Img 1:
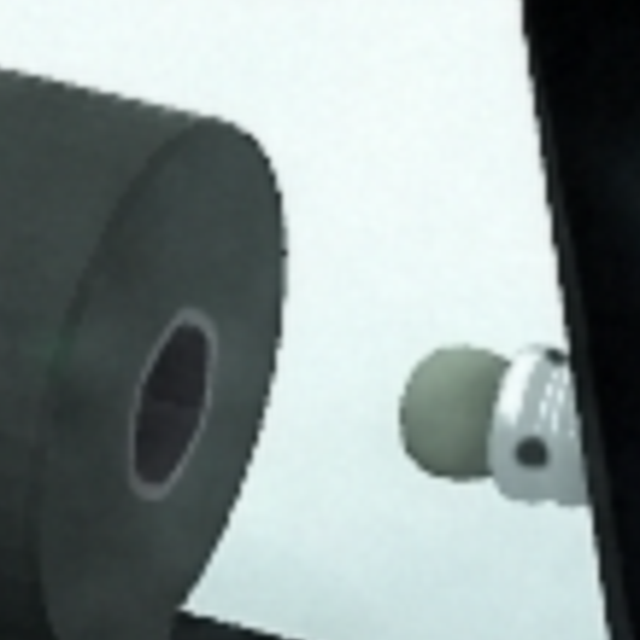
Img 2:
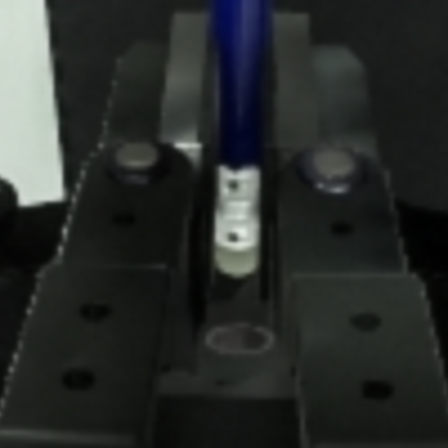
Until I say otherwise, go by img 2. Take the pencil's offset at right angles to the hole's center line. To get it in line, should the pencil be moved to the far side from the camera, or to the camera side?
To the far side from the camera, 3.3 mm.
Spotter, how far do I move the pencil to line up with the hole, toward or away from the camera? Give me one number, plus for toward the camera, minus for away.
-3.3 mm
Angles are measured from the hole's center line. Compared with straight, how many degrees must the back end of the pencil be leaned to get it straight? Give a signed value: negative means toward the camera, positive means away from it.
+8°
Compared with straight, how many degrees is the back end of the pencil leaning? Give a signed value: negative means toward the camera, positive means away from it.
-8°
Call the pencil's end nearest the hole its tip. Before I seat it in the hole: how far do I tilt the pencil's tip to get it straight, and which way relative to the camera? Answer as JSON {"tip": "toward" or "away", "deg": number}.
{"tip": "toward", "deg": 8}
